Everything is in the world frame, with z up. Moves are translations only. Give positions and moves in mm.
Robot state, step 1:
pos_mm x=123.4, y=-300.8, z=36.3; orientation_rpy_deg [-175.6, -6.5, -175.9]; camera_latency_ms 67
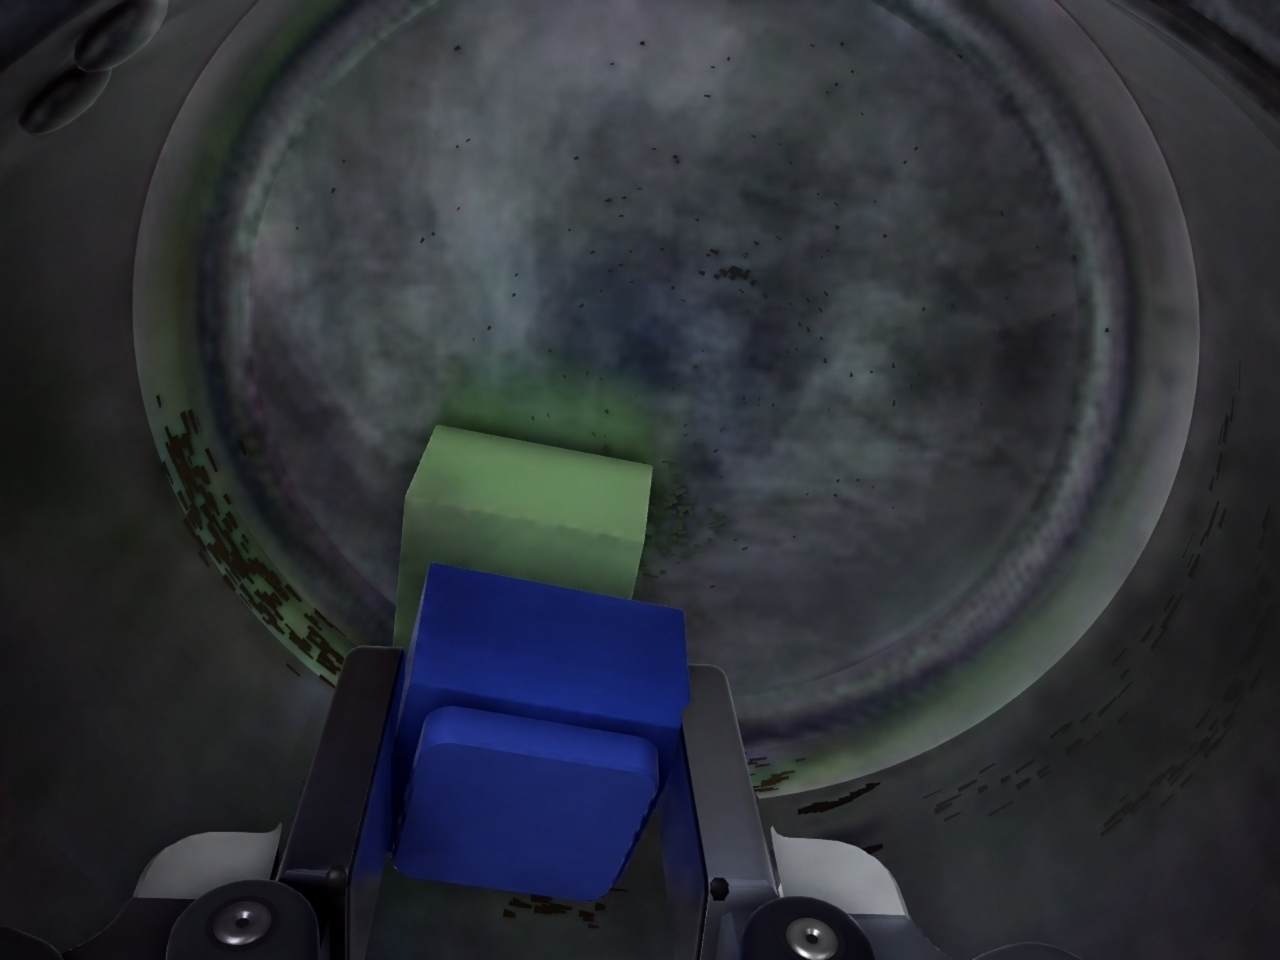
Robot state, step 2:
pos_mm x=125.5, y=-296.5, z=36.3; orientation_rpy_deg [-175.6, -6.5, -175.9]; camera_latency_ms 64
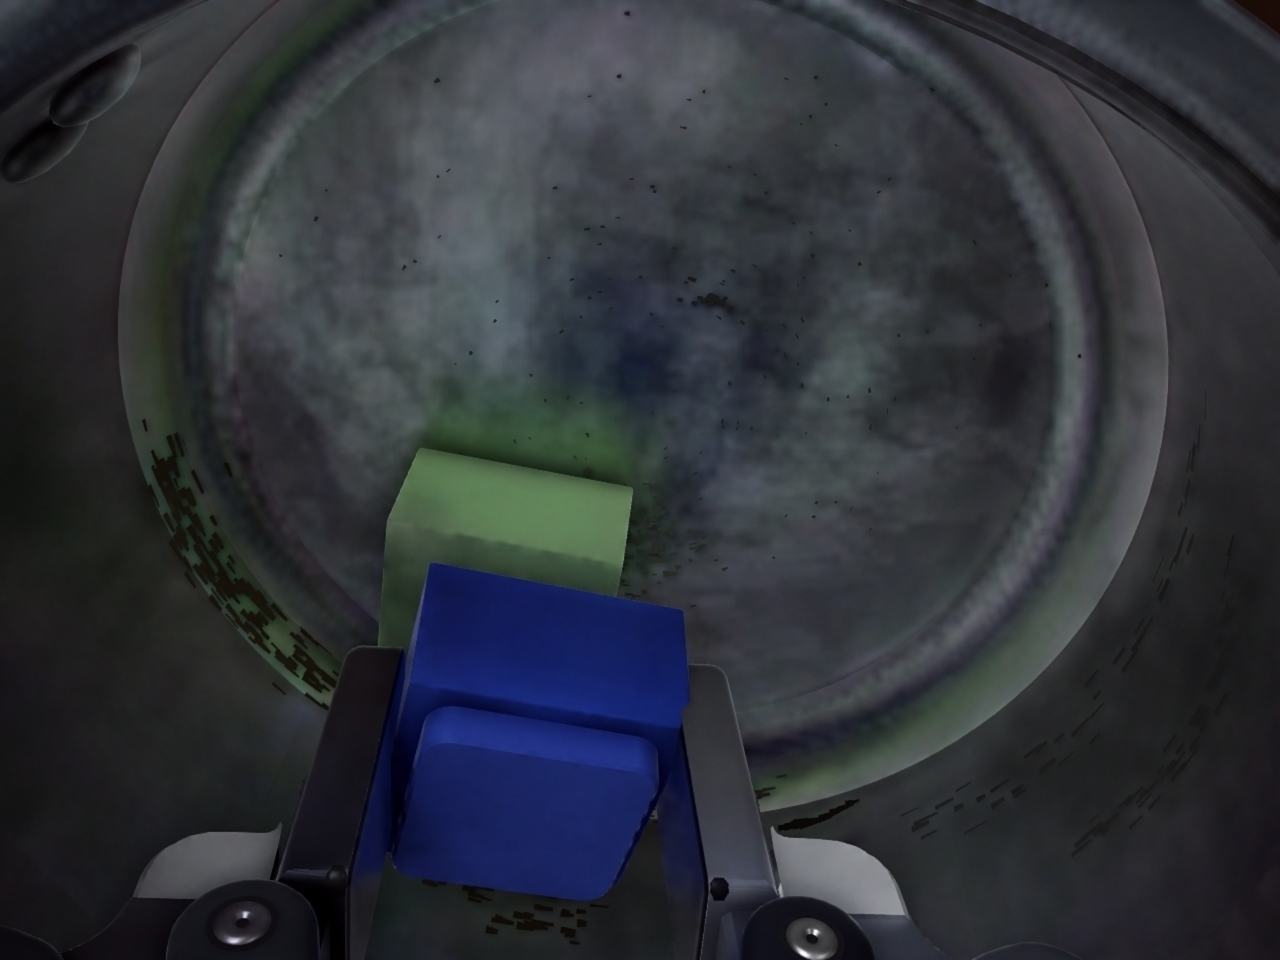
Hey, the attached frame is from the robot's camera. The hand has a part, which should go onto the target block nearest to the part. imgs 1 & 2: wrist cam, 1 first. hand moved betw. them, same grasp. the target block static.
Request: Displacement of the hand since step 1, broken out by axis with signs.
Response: x=2.1, y=4.3, z=0.0
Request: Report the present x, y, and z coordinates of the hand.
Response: x=125.5, y=-296.5, z=36.3
